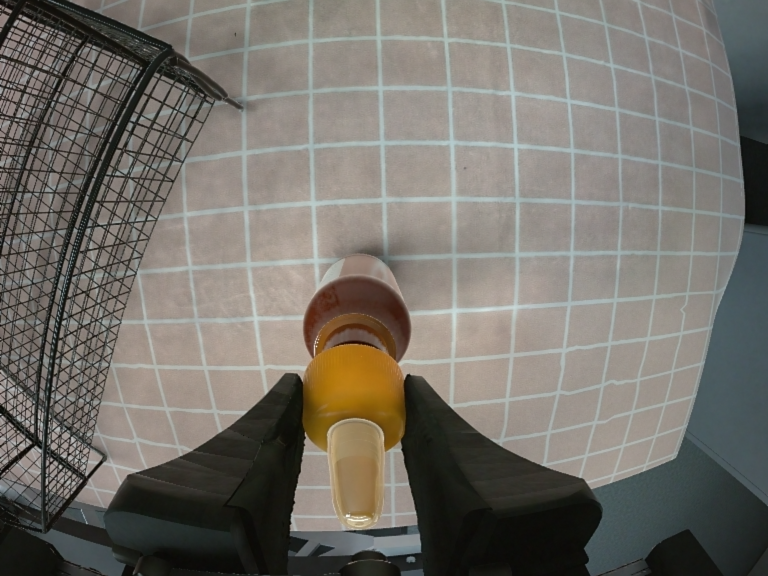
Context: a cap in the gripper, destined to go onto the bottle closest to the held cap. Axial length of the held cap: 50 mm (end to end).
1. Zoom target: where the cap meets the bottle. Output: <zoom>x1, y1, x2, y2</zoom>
<zoom>220, 296, 500, 576</zoom>
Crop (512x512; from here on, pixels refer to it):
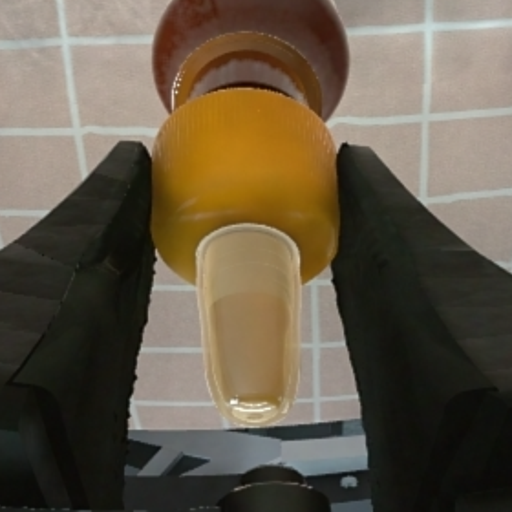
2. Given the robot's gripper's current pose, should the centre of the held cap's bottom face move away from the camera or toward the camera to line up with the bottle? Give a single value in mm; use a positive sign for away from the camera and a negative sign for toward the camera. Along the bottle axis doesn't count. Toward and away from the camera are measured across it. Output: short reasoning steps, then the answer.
Leading end at (244, 159), bottle at (246, 143)
Gap along the axis ≈ 6.3 mm
Pushed straight on, it lands at (245, 144)
Its miss has a component of 0.9 px away from the camera
Scale that way ≈ 4.89 px/mm
Offset = 0.9 / 4.89 = 0.2 mm
Answer: -0.2
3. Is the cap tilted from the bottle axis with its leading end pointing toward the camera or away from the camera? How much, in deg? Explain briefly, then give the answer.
If it were straight, the cap would be seen about 27° from end-on
It's seen about 43° from end-on
Its tail end leans 43 - 27 = 16° away from the camera, so its leading end points toward the camera
Answer: toward, 16 degrees
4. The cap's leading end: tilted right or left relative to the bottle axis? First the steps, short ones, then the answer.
Leading end at (244, 159)
30 mm back along its center line: (245, 298)
If it were straight, that would be at (240, 257)
The difference has a component of 6.1 px right
At about 7.2 px/mm, that's 6.1 / 7.2 = 0.8 mm
Its tail end leans asin(0.8 / 30) = 2° that way, so its leading end points left
Answer: left
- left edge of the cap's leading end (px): (152, 156)
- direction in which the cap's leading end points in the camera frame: [-0.06, -0.47, 0.88]
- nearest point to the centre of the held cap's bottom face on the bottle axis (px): (246, 159)
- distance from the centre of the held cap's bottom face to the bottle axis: 0.4 mm
